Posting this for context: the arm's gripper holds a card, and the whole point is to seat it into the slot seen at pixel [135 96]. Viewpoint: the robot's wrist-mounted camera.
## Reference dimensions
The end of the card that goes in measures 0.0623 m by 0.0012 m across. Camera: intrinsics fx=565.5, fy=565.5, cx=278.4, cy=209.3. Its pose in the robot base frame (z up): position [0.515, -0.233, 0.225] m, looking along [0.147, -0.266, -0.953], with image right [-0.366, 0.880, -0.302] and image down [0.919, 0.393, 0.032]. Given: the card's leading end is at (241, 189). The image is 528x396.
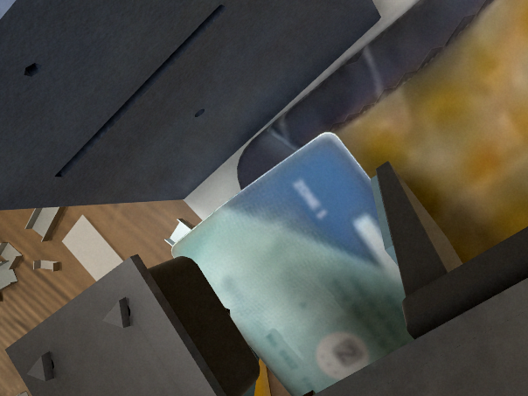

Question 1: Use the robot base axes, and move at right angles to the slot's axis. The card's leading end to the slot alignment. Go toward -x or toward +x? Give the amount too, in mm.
1 mm +x
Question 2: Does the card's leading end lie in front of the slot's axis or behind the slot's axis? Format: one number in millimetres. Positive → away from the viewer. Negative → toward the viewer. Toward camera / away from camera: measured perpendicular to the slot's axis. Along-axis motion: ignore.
21
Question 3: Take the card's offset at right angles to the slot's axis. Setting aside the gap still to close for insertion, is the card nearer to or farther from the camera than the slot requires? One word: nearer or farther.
farther
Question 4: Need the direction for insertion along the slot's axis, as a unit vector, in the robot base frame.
[-0.47, -0.88, 0.00]
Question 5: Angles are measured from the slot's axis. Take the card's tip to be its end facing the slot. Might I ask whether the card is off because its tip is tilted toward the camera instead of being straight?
Yes
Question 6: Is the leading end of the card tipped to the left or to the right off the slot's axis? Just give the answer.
Left
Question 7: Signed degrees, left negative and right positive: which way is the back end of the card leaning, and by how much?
+2°
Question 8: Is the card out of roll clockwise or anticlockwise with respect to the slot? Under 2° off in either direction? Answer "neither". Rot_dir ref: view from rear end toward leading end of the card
neither
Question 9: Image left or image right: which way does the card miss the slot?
Image right
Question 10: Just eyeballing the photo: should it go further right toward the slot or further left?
It should go further left.
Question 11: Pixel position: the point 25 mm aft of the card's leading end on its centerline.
(295, 255)
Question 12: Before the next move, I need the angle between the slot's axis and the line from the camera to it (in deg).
63
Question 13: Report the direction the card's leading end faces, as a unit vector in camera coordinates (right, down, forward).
[-0.62, -0.77, -0.15]
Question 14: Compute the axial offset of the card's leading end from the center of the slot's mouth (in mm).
32
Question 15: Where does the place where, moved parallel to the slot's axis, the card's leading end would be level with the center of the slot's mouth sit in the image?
(178, 106)
